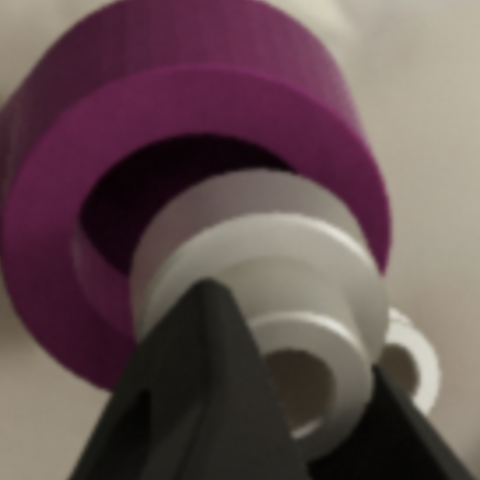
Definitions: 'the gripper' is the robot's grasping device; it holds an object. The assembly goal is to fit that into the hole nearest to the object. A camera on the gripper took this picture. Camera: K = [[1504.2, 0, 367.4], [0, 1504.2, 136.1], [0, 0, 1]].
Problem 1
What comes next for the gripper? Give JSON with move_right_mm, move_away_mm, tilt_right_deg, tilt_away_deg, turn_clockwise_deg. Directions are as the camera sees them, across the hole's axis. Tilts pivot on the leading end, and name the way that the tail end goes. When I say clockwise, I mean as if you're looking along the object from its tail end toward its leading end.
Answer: {"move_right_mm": -5.8, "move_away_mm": 0.5, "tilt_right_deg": -3, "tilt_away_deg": 1, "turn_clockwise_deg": 0}

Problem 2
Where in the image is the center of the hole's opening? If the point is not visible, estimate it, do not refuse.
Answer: x=199, y=246

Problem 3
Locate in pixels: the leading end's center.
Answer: x=251, y=279

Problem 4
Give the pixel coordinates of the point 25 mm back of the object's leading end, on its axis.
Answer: x=281, y=390

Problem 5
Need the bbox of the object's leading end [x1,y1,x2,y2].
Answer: [130, 170, 368, 381]

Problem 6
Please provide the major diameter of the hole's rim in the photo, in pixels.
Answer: 251 px

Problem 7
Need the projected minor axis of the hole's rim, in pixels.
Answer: 217 px

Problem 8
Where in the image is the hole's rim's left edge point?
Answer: x=73, y=265

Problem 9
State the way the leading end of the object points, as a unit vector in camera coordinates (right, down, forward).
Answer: [-0.20, -0.39, 0.90]

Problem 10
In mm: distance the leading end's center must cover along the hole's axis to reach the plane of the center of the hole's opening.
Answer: 10.7 mm

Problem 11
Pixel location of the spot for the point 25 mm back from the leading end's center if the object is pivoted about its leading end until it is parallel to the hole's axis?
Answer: x=271, y=397

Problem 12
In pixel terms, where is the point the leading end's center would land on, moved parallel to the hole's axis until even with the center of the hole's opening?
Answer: x=244, y=236
